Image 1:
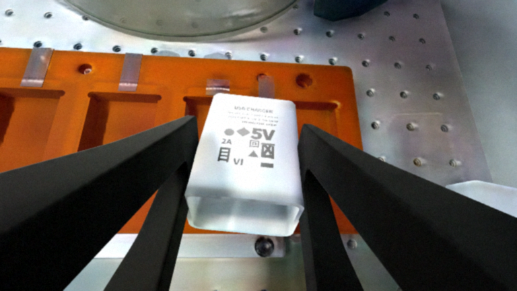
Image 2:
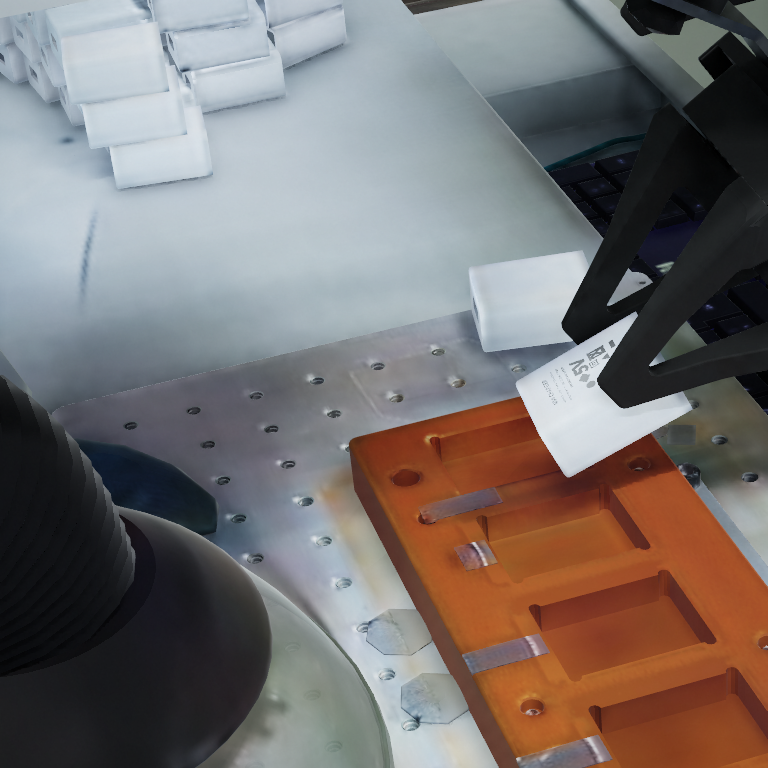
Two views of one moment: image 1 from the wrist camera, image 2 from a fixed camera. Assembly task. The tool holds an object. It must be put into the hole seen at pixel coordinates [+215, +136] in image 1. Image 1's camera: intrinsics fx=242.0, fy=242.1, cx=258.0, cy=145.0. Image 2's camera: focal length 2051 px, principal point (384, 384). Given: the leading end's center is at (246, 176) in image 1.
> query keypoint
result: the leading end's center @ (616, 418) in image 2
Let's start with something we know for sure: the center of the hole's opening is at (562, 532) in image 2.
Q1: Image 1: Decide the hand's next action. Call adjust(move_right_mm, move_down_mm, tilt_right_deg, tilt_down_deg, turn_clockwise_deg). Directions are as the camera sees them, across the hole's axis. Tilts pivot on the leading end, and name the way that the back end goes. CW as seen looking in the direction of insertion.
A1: adjust(-15.9, -26.3, -1, 23, -5)

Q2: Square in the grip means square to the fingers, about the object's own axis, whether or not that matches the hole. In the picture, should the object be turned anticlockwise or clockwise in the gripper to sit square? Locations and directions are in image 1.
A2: anticlockwise

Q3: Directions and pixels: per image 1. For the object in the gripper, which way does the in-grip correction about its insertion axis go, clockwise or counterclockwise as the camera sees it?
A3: counterclockwise

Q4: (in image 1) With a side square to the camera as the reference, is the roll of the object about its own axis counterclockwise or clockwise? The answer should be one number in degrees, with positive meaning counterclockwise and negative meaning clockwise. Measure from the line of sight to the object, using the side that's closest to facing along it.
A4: -1

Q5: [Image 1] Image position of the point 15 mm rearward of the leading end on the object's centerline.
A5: (249, 152)

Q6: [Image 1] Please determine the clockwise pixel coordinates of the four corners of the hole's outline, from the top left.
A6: (183, 95), (252, 98), (251, 181), (173, 179)

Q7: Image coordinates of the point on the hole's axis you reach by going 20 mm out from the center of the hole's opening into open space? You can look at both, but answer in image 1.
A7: (212, 121)

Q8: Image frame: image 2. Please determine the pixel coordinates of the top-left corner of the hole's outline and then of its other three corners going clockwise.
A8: (473, 517), (607, 483), (653, 547), (513, 584)

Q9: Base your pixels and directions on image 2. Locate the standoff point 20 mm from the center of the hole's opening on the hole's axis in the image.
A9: (559, 482)

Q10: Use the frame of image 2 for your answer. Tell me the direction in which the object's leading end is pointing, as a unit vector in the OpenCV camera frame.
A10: [0.46, 0.68, 0.57]

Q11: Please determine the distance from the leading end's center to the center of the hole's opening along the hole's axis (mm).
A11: 27.2

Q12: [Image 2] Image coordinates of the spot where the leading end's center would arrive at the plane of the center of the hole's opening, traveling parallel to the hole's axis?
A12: (618, 486)

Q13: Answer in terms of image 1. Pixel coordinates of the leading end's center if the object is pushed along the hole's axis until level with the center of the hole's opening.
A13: (244, 186)

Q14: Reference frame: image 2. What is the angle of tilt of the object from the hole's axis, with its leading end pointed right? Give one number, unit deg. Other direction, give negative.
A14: 22

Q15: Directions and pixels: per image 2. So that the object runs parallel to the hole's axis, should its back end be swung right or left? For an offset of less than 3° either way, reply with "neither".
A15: right
